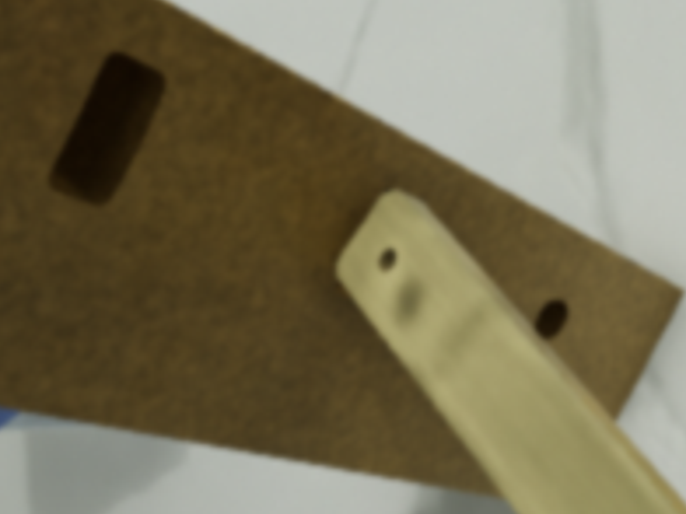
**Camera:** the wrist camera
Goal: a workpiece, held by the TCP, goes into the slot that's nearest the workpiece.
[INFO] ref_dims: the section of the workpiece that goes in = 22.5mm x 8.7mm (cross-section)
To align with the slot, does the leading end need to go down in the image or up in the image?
Down
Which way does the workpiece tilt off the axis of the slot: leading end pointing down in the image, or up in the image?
Up
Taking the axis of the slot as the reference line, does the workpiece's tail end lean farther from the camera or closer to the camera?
Closer
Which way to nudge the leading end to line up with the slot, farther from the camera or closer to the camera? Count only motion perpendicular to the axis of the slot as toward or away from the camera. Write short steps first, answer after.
Leading end at (373, 231), slot at (379, 246)
Gap along the axis ≈ 2.5 mm
Pushed straight in, it lands at (366, 226)
Its miss has a component of 21.4 px closer to the camera
Scale that way ≈ 3.77 px/mm
Offset = 21.4 / 3.77 = 5.7 mm
Final answer: Farther
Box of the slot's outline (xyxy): [336, 187, 419, 301]
